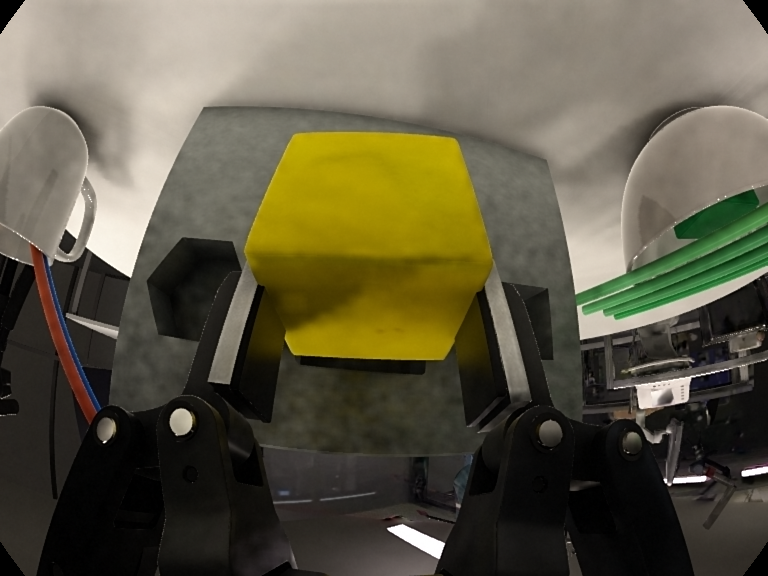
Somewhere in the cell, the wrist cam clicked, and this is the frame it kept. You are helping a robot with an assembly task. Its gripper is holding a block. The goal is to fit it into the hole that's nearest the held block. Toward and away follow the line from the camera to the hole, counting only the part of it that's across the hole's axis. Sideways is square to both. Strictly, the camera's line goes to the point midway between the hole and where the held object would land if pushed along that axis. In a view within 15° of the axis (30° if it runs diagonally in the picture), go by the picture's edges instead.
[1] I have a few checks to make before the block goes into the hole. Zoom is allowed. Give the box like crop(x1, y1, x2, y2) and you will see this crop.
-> crop(190, 160, 540, 510)
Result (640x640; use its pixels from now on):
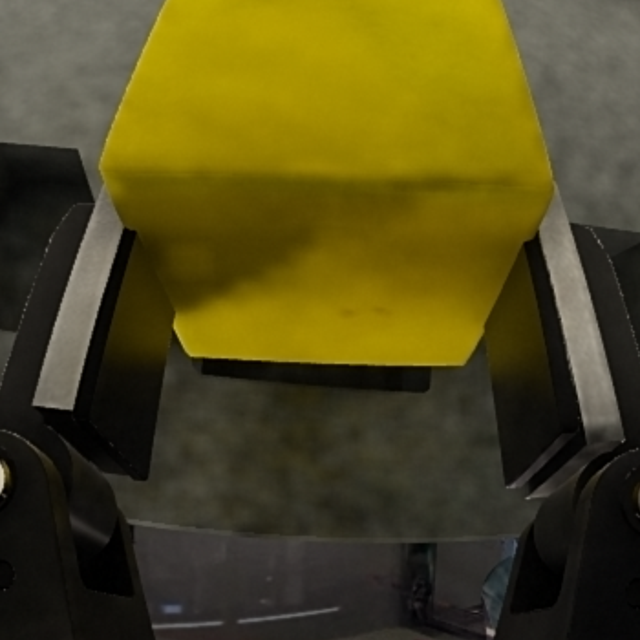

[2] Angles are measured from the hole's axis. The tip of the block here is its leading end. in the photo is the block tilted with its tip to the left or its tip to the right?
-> right

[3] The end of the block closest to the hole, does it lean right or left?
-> It leans right.

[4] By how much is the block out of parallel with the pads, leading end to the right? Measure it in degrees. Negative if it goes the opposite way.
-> 0

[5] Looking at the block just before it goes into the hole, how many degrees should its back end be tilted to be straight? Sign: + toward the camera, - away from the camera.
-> +12°

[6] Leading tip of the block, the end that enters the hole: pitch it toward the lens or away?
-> Away
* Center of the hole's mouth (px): (320, 268)
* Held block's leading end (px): (328, 246)
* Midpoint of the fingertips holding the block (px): (328, 204)
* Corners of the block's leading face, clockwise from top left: (222, 150), (445, 156), (465, 368), (184, 359)
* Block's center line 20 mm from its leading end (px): (328, 179)
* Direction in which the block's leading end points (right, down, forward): [-0.04, 0.57, 0.82]
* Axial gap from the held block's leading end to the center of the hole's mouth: 15.1 mm
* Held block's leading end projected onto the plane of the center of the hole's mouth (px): (319, 266)
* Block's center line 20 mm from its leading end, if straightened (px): (345, 210)
